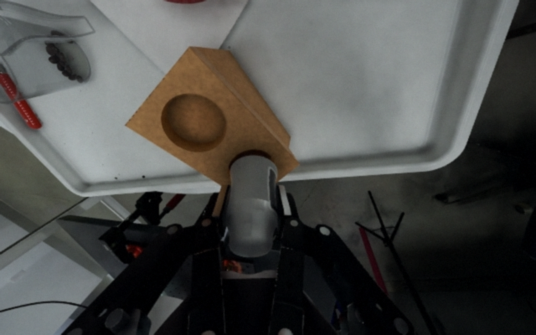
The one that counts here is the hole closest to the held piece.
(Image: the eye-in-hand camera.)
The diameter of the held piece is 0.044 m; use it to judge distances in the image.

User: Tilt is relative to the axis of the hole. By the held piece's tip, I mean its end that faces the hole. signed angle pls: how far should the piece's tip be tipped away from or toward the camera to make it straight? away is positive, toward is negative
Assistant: +7°
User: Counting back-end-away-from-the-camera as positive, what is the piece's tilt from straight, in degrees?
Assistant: 7 degrees
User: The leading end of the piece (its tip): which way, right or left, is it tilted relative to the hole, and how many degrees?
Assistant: Right, 13°
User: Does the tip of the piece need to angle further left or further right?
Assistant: Further left
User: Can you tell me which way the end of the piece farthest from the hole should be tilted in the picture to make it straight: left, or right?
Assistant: Right
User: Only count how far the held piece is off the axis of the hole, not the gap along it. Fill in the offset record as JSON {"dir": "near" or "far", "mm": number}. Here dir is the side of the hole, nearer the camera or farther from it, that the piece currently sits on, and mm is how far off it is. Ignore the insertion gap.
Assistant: {"dir": "near", "mm": 2.1}
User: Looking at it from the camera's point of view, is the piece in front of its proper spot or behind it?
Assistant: front
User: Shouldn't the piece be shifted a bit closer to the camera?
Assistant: No
